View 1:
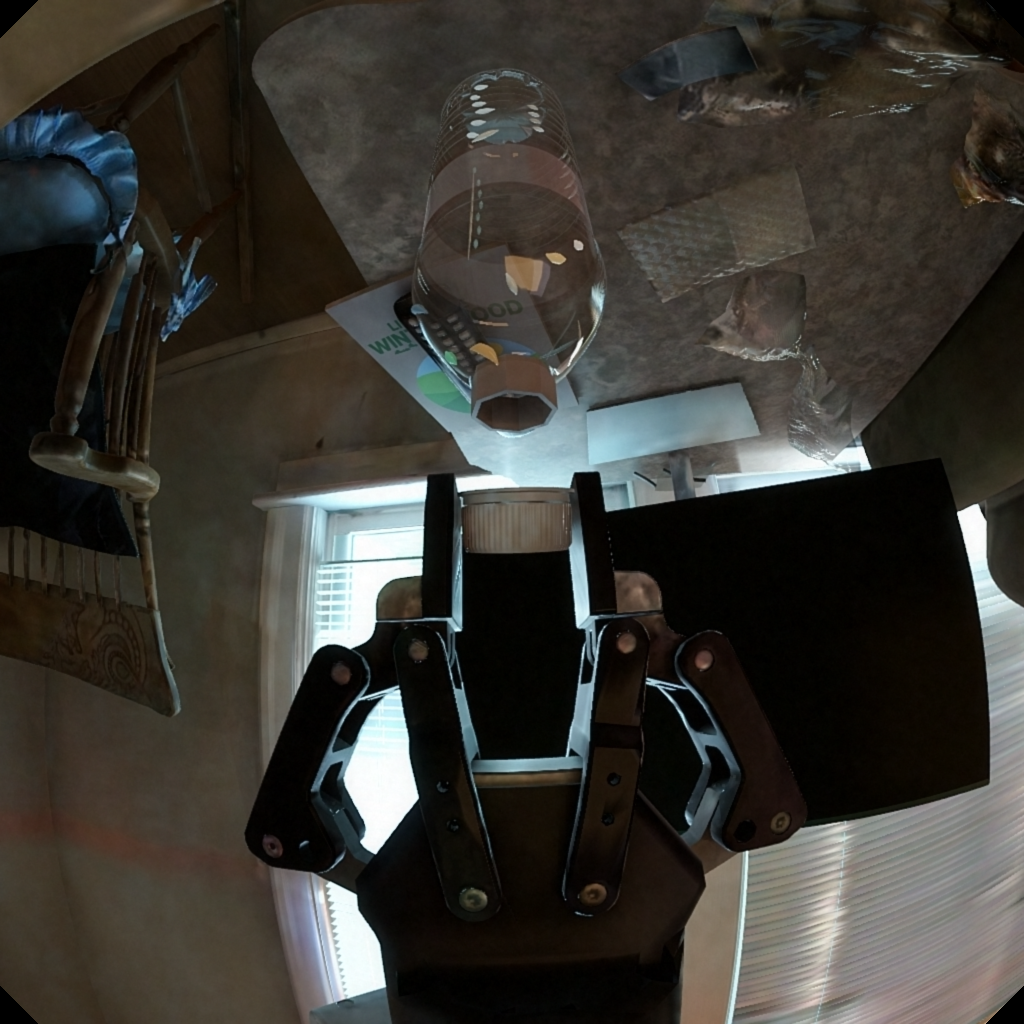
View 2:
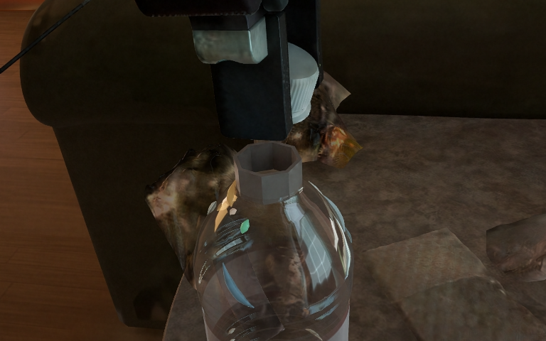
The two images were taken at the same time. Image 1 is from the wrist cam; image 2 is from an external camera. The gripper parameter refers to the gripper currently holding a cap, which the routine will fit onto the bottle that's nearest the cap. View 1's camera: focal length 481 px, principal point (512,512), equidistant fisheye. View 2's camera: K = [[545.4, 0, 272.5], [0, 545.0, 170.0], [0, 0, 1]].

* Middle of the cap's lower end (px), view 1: (515,490)
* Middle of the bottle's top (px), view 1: (513,413)
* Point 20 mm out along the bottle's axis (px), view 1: (516,479)
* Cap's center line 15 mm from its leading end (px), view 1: (517,547)
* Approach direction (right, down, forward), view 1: [-0.03, -0.95, 0.32]
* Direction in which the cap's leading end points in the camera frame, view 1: [-0.03, -1.00, 0.03]
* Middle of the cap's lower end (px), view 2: (265,98)
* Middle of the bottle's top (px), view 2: (267,157)
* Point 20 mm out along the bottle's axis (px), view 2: (264,106)
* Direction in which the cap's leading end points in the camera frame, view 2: [-0.23, 0.77, 0.60]
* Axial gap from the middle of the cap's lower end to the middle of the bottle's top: 22.9 mm
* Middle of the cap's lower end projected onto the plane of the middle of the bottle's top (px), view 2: (268,158)
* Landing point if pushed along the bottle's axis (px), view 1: (513,414)

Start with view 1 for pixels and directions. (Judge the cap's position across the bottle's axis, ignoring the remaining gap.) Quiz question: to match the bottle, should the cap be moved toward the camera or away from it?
Toward it

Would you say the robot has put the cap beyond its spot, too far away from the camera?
Yes

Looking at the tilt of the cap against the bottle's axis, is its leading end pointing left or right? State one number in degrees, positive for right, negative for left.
0

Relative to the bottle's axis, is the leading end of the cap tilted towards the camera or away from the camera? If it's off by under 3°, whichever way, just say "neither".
Towards

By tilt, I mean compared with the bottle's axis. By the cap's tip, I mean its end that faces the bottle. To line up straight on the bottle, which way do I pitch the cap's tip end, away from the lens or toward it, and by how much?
Away from the lens, 17°

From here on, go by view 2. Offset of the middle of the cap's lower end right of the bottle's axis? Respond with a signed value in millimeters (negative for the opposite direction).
0.5
